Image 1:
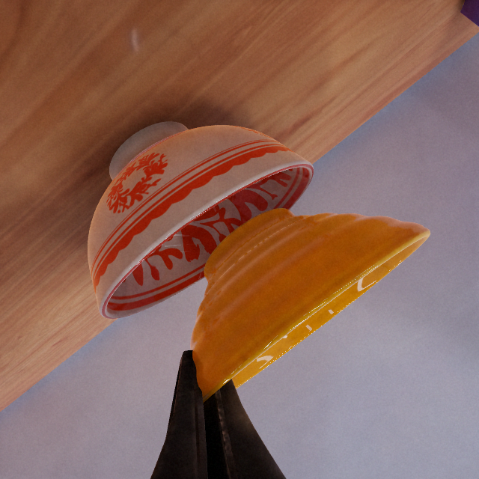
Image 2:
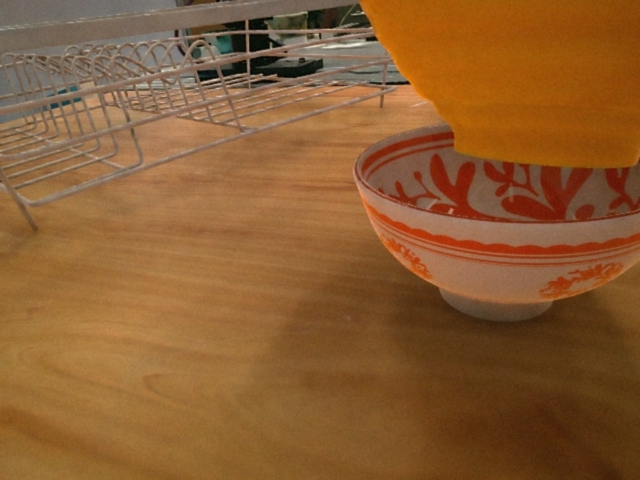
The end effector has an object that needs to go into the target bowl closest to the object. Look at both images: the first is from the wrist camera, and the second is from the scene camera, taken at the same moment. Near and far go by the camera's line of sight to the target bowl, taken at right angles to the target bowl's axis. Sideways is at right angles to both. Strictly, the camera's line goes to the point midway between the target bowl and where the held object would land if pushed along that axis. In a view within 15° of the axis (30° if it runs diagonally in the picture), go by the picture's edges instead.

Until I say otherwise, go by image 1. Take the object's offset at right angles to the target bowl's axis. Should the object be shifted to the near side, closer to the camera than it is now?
Yes

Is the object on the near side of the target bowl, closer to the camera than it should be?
No

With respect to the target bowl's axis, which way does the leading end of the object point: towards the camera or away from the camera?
away

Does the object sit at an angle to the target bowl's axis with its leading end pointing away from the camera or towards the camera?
away
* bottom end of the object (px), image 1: (249, 246)
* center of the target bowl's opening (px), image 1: (217, 247)
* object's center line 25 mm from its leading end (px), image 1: (278, 284)
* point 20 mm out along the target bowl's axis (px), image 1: (241, 281)
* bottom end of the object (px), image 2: (539, 154)
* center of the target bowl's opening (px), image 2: (506, 157)
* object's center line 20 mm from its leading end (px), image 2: (550, 92)
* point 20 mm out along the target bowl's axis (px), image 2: (511, 103)
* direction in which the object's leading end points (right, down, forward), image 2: [-0.04, 0.95, 0.30]
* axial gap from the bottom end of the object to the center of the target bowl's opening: 6.7 mm
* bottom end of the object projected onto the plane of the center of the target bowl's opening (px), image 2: (537, 173)
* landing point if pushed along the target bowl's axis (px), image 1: (242, 236)

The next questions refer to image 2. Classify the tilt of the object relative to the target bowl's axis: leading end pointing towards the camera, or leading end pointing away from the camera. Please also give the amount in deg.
12.0 degrees towards

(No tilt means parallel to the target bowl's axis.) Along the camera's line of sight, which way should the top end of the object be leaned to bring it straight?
Toward the camera

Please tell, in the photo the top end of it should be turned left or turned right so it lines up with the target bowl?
left
